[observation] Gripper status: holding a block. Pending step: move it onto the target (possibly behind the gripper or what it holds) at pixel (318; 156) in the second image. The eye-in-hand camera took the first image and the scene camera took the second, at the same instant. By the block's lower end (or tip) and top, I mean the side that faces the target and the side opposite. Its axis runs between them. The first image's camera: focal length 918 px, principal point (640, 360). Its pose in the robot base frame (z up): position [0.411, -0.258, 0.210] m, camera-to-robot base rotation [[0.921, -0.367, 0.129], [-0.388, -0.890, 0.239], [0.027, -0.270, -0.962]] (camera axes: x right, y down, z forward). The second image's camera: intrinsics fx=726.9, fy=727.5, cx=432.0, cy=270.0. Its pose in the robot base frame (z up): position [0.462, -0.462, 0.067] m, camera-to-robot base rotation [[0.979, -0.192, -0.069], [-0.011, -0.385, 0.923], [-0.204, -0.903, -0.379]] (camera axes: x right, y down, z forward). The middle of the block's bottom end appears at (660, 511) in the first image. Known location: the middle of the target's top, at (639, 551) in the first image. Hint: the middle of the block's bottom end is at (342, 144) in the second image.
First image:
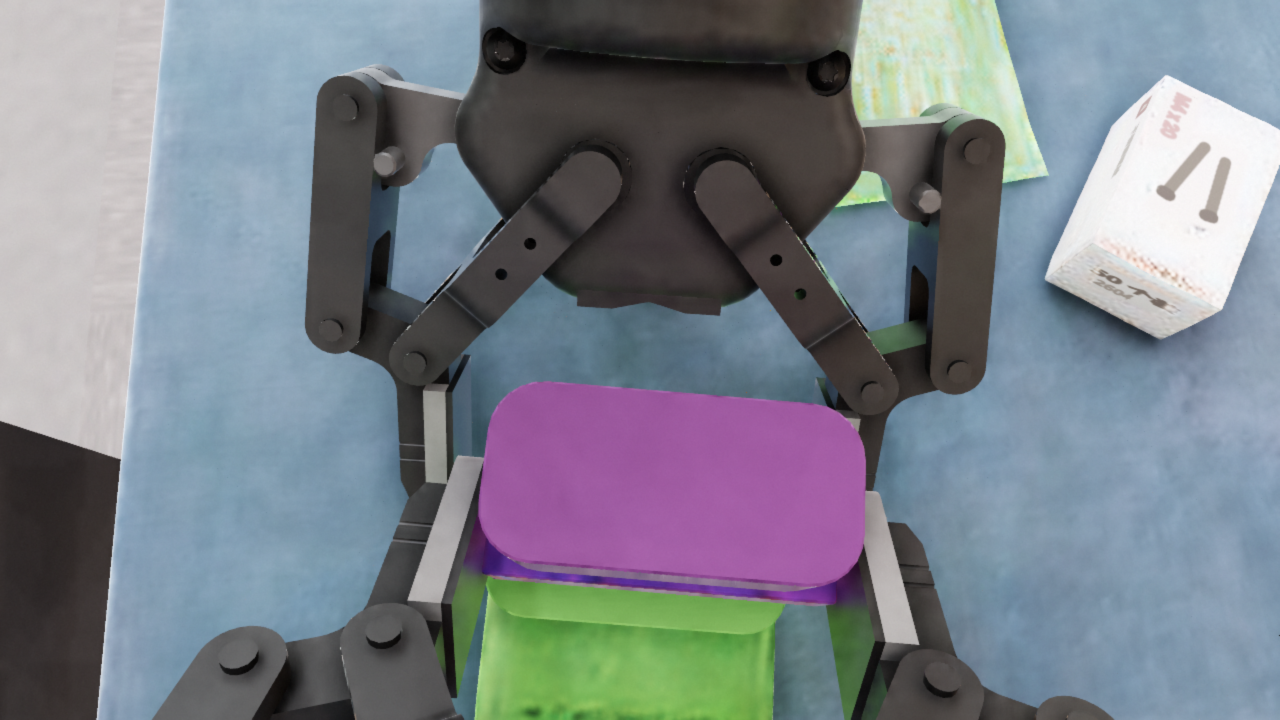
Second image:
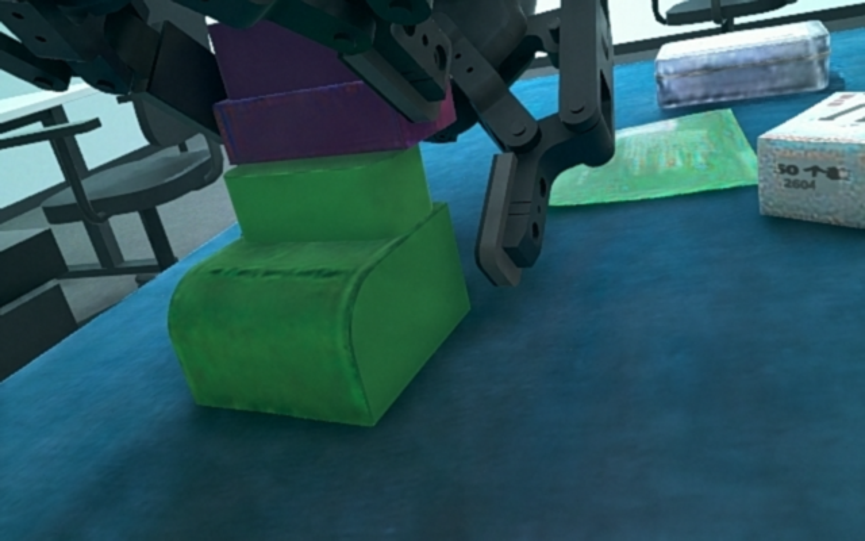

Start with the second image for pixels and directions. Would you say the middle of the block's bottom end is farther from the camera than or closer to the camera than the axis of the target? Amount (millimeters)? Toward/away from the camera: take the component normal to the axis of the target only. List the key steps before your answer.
Lower end at (342, 144), target at (318, 156)
Gap along the axis ≈ 1.0 mm
Pushed straight on, it lands at (342, 147)
Its miss has a component of 2.8 px farther from the camera
Scale that way ≈ 0.67 px/mm
Offset = 2.8 / 0.67 = 4.2 mm
So: farther, 4.2 mm

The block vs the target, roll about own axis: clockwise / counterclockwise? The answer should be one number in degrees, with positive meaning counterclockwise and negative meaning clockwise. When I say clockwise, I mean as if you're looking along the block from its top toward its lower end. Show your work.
Across its lower end, its midline runs from (262, 152) to (434, 134)
Matched to the target, that would run from (261, 152) to (434, 134)
So it's rolled about 0°
So: 0

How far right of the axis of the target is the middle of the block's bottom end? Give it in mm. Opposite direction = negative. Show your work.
Lower end at (342, 144), target at (318, 156)
Gap along the axis ≈ 1.0 mm
Pushed straight on, it lands at (342, 147)
Its miss has a component of 26.0 px right
Scale that way ≈ 3.33 px/mm
Offset = 26.0 / 3.33 = 7.8 mm
So: 7.8

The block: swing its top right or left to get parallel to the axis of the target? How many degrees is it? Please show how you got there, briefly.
Lower end at (342, 144)
20 mm back along its center line: (324, 78)
If it were straight, that would be at (324, 78)
The difference has a component of 0.2 px left
At about 3.41 px/mm, that's 0.2 / 3.41 = 0.1 mm
Its top leans asin(0.1 / 20) = 0° that way
So: 0°
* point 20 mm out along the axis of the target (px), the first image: (642, 543)
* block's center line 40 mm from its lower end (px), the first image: (671, 483)
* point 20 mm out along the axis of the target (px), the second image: (300, 89)
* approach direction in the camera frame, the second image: [0.20, 0.90, 0.38]
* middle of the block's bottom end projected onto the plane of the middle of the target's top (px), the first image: (660, 512)
